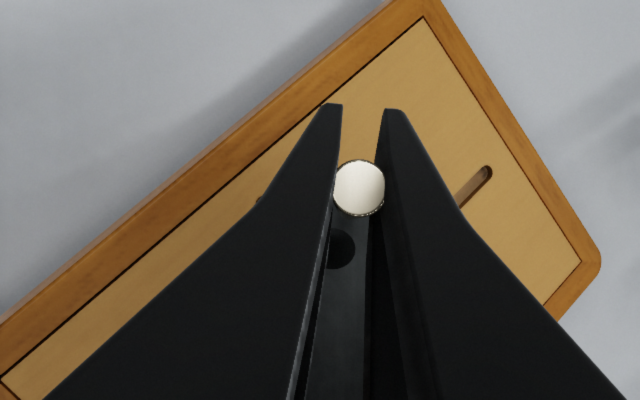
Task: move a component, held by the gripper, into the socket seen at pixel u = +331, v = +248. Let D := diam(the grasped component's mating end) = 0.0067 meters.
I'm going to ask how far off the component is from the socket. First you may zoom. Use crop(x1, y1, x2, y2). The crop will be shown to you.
crop(200, 30, 520, 350)
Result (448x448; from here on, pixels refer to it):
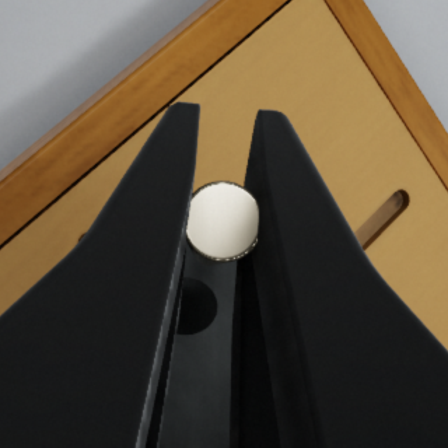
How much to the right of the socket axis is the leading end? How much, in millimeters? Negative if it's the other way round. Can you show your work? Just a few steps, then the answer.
Leading end at [209, 247], socket at [184, 305]
Gap along the axis ≈ 3.6 mm
Pushed straight in, it lands at [208, 261]
Its miss has a component of 20.9 px right
Scale that way ≈ 7.1 px/mm
Offset = 20.9 / 7.1 = 2.9 mm
Answer: +2.9
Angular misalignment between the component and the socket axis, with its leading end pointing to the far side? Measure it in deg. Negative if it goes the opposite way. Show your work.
If it were straight, the component would be seen about 33° from end-on
It's seen about 4° from end-on
Its rear end leans 33 - 4 = 29° to the near side, so its leading end points to the far side
Answer: +29
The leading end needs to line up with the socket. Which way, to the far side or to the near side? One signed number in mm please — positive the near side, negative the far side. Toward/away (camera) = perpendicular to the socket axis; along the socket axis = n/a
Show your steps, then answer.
Leading end at [209, 247], socket at [184, 305]
Gap along the axis ≈ 3.6 mm
Pushed straight in, it lands at [208, 261]
Its miss has a component of 45.8 px to the far side
Scale that way ≈ 6.1 px/mm
Offset = 45.8 / 6.1 = 7.5 mm
Answer: +7.5
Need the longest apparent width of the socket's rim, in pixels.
66
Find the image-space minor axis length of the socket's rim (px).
57
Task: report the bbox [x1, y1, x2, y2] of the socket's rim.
[152, 277, 217, 334]
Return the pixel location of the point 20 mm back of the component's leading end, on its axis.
[214, 236]
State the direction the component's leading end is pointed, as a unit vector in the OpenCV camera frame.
[0.02, 0.07, 1.00]
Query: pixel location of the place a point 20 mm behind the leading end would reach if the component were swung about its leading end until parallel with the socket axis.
[216, 157]
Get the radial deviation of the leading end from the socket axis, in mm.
8.1
